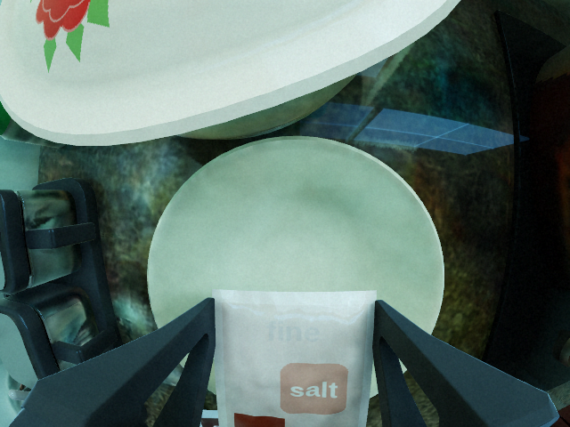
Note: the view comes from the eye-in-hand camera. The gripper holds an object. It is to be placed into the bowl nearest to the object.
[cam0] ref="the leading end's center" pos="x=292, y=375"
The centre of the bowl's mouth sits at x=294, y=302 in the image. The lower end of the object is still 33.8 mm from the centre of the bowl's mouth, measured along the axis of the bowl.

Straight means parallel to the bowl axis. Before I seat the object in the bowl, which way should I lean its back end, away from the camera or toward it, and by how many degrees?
Away from the camera, by 11 degrees.
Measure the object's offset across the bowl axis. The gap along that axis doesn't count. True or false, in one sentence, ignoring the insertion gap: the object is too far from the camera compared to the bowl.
True, it is too far from the camera.
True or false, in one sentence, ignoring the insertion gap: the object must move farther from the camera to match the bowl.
False, it must not move farther from the camera.
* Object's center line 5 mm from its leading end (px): x=292, y=380
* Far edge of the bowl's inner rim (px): x=289, y=415
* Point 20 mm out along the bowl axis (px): x=293, y=319
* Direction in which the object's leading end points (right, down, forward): [0.05, 0.13, 0.99]
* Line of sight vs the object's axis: 25°
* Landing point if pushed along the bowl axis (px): x=294, y=337
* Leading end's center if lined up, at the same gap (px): x=292, y=334
